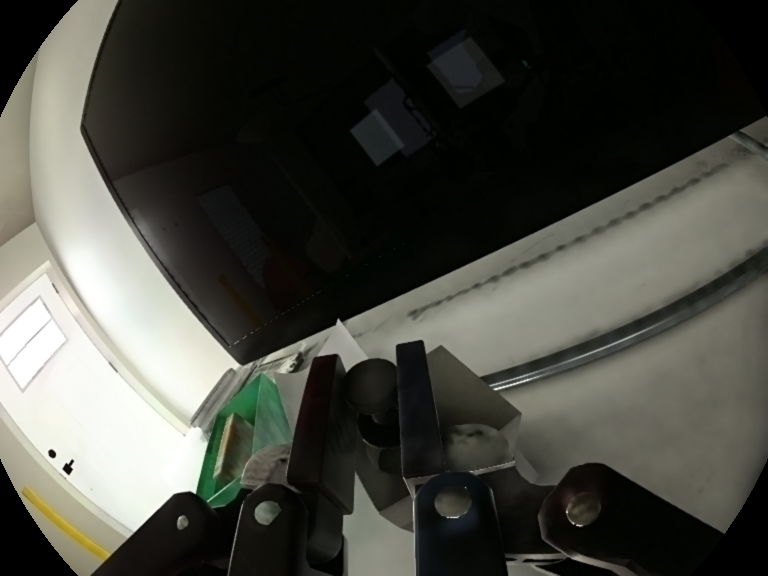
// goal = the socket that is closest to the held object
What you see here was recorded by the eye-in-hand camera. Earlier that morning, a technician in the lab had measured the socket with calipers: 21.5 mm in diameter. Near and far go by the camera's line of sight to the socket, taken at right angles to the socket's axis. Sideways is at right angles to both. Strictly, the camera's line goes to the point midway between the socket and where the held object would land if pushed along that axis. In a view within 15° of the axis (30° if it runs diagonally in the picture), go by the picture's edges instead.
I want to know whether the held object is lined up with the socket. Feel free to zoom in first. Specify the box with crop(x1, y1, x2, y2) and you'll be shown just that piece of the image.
crop(290, 360, 440, 510)
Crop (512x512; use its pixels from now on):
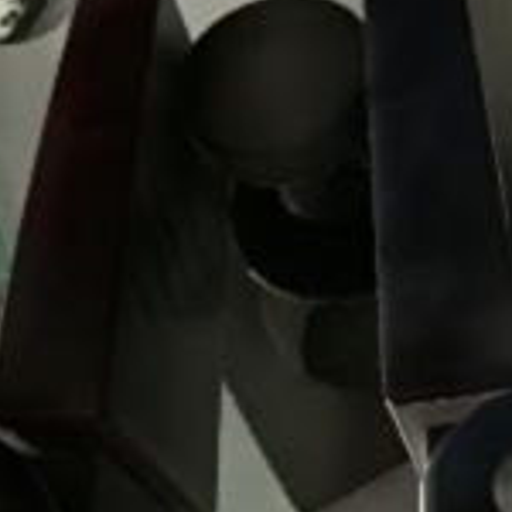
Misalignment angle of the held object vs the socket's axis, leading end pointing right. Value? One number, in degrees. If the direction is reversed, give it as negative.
-1
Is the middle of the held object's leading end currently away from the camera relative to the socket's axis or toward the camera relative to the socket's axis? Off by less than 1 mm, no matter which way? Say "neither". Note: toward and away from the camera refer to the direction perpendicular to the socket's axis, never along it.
away
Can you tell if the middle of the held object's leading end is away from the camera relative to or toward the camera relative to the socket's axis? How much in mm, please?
away, 6.6 mm
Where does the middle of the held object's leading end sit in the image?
[340, 212]
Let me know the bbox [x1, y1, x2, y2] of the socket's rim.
[259, 179, 496, 388]
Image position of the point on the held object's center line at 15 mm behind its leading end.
[296, 119]
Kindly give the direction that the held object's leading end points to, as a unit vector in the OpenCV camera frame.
[0.25, 0.82, 0.52]
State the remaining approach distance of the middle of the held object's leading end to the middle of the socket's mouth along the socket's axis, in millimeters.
2.7 mm
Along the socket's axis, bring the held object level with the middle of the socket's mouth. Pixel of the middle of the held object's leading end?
[347, 225]
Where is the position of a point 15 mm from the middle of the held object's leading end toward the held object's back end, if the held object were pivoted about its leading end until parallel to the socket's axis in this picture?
[294, 121]
